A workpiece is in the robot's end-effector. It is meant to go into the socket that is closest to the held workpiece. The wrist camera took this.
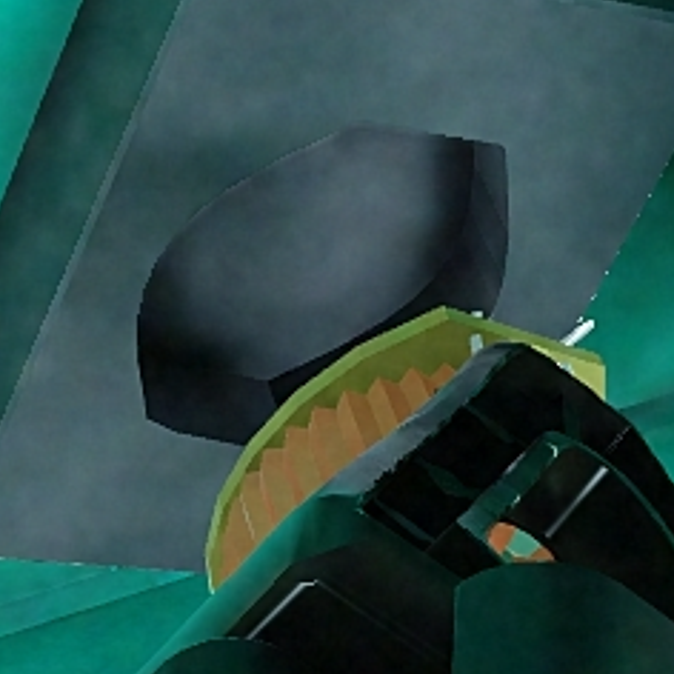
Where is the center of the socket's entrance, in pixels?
[325, 297]

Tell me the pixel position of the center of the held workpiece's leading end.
[403, 474]

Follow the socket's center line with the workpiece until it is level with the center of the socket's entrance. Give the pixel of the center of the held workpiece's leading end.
[323, 277]

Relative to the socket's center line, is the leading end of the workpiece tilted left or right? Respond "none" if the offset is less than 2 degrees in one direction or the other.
none

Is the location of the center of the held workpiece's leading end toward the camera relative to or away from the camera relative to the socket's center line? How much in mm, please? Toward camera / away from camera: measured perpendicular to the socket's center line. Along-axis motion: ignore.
Toward, 2.2 mm

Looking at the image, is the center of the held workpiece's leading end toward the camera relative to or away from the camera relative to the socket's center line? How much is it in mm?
Toward, 2.2 mm
